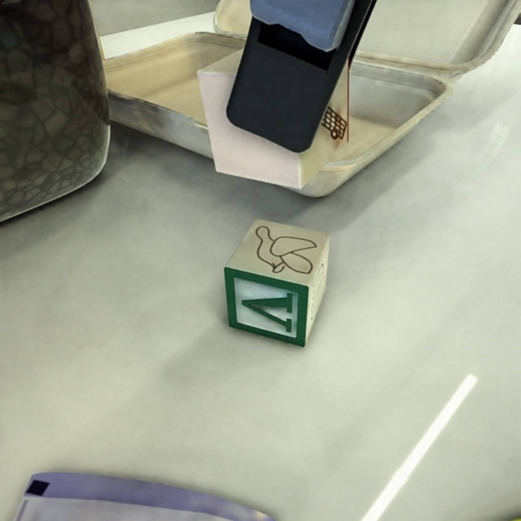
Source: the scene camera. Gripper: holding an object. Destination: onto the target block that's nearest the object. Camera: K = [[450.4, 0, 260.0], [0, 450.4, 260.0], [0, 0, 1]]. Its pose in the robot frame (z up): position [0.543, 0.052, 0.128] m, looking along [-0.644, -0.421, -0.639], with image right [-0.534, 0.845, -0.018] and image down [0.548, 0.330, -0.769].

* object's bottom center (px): (283, 157)
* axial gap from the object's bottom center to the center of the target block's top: 35.3 mm
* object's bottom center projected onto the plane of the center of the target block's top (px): (281, 249)

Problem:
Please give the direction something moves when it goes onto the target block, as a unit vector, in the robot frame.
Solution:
[0.00, 0.00, -1.00]

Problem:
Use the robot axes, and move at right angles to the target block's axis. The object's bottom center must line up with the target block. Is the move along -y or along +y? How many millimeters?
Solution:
0.7 mm -y

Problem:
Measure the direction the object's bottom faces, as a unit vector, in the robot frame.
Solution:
[-0.03, 0.10, -0.99]

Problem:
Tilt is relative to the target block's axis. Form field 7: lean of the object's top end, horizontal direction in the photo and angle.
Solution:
Left, 6°

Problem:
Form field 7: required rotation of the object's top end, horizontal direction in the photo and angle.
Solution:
Right, 6°

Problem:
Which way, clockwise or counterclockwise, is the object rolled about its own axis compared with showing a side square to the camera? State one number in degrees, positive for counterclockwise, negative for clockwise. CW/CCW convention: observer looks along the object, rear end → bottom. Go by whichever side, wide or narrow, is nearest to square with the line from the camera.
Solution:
-32

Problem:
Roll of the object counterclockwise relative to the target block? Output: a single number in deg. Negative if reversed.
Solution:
-12

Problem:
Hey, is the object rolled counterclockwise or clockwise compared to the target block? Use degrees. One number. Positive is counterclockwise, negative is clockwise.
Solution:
-12
